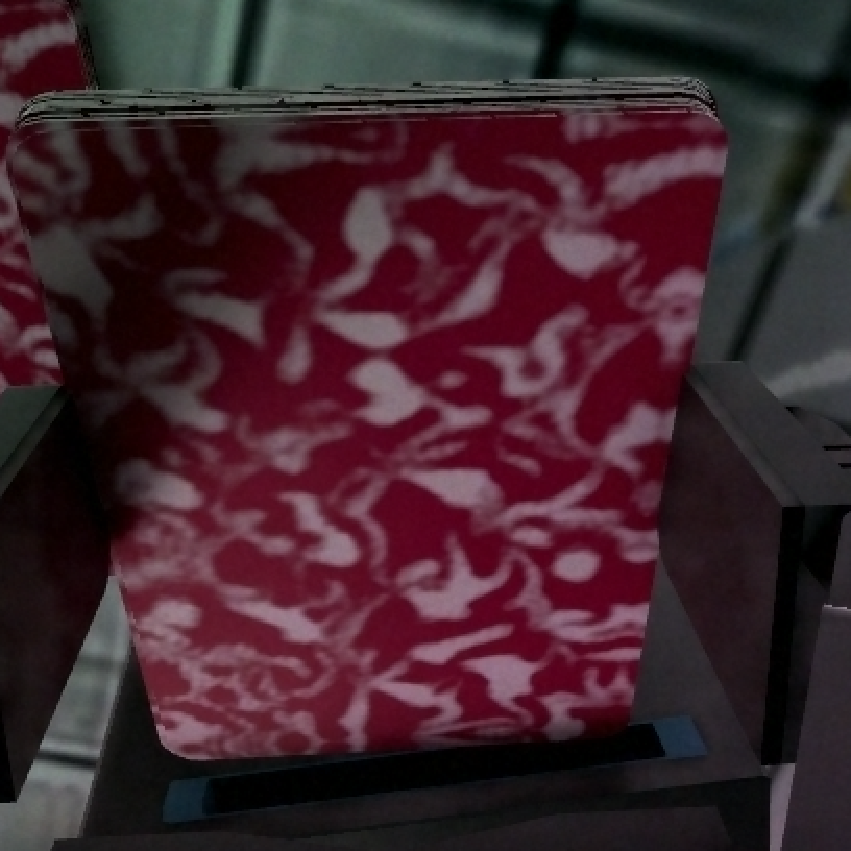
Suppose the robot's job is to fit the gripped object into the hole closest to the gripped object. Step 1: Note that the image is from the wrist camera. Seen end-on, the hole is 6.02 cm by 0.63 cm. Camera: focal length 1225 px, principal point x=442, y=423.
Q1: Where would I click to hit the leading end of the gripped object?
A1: x=395, y=735
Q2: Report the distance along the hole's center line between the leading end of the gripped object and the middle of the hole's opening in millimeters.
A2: 6 mm
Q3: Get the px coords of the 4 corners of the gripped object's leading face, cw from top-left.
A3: x=180, y=730, x=613, y=709, x=618, y=739, x=176, y=761
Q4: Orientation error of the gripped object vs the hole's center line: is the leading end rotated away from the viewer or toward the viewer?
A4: away
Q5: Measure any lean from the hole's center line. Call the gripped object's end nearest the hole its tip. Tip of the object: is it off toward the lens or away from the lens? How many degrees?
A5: Away from the lens, 14°
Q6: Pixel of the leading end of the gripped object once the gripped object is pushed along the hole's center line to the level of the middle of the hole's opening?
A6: x=402, y=771
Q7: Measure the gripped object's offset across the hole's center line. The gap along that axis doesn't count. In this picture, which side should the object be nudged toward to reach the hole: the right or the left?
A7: It should be nudged toward the right.
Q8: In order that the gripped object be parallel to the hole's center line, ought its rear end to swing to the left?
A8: yes
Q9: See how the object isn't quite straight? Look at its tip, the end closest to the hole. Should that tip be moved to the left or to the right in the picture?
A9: Right
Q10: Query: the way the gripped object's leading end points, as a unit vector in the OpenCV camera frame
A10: [0.00, 0.74, 0.67]
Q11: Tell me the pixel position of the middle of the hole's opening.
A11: x=431, y=768
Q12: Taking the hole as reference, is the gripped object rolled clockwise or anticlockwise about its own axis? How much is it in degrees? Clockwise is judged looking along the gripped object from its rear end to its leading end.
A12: 0°
